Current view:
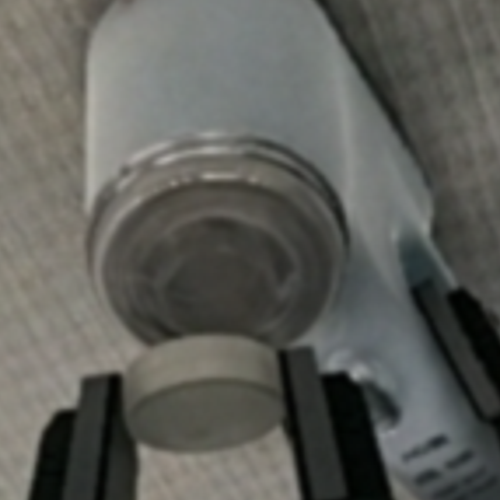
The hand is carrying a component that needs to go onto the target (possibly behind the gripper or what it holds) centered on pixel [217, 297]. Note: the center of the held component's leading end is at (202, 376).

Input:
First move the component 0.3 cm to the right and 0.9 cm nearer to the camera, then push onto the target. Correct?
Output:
Not yet. Tilt the component's tail end 6° to the left and 19° nearer to the camera, pivoting on its leading end. Then make that move, and guide it straight on.

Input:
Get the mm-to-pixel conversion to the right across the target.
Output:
5.1

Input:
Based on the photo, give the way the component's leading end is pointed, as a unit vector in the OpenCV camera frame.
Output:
[-0.10, -0.69, 0.72]

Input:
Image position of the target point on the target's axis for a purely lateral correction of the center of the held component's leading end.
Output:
(217, 341)

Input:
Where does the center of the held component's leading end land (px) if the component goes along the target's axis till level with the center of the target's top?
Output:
(203, 331)
